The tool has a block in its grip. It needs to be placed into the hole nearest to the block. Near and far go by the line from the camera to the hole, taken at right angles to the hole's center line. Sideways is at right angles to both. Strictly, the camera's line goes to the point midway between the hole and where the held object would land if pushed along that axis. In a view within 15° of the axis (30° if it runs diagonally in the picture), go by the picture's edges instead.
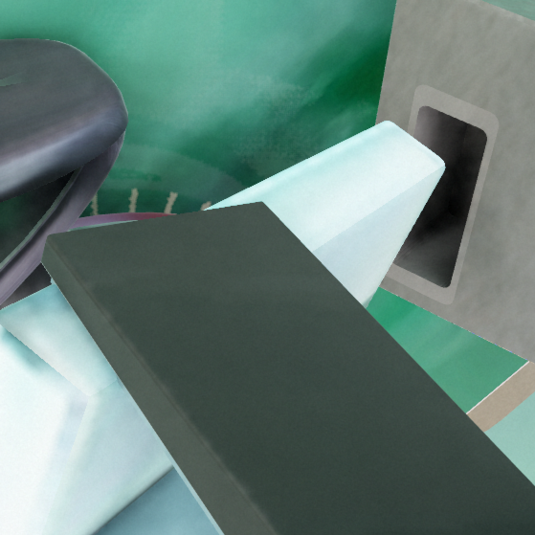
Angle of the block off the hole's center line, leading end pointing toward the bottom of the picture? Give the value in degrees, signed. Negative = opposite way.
+1
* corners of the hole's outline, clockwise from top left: (420, 102), (489, 132), (448, 290), (388, 261)
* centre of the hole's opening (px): (435, 201)

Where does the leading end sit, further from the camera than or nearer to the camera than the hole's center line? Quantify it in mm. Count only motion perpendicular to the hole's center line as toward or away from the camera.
nearer, 7.2 mm

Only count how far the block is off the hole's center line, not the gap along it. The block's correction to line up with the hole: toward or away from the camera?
Away
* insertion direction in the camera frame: [0.42, -0.42, 0.80]

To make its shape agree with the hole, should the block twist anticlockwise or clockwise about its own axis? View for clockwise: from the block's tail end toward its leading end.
anticlockwise
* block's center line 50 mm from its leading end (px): (218, 325)

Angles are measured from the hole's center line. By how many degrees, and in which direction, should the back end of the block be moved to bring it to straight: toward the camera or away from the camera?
4°, away from the camera

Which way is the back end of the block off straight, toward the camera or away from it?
Toward the camera, by 4°.

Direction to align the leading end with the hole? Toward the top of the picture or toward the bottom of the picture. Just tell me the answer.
down

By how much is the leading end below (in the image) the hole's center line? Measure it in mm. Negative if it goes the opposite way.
-4.7

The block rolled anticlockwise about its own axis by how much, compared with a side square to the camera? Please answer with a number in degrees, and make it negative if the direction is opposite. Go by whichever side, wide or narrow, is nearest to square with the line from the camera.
+23
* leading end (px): (376, 218)

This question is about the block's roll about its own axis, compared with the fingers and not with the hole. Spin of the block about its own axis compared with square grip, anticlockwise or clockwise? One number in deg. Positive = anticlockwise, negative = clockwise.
-1
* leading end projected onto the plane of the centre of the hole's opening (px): (442, 170)
